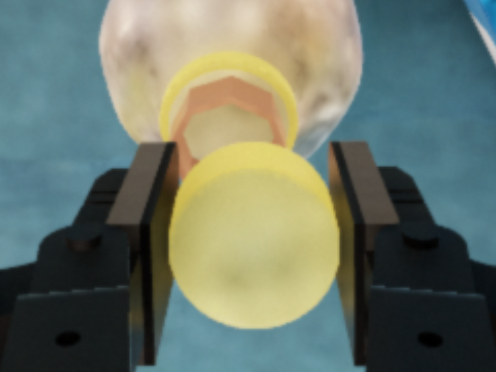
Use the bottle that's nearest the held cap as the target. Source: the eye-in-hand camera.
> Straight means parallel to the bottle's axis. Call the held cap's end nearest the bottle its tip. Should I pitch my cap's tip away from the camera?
No.
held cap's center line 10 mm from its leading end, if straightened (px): [253, 249]
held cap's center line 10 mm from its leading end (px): [254, 241]
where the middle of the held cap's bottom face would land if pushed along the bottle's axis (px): [252, 170]
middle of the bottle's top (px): [227, 151]
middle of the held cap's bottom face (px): [253, 215]
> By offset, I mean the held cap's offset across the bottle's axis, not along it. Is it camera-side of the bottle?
No.
